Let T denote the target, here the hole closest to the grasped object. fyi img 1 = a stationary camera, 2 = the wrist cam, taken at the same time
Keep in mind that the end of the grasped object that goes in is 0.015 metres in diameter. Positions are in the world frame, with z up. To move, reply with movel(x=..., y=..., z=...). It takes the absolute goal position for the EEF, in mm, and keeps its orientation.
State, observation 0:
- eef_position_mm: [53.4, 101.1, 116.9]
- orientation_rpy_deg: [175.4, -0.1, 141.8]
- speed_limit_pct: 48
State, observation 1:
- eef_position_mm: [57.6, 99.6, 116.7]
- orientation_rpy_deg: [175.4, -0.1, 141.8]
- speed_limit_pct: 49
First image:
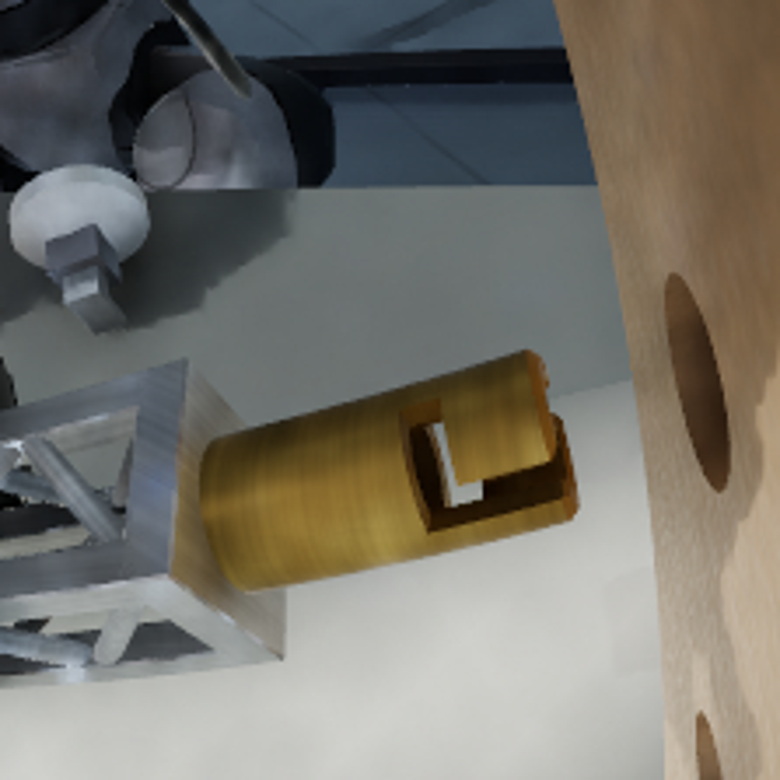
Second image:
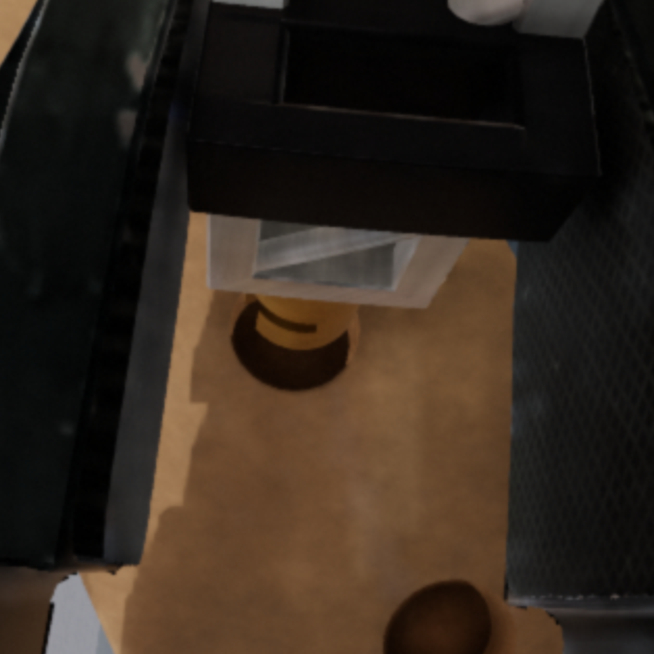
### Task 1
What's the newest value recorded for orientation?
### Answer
[175.4, -0.1, 141.8]

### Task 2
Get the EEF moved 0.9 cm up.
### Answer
movel(x=57.6, y=99.6, z=125.7)
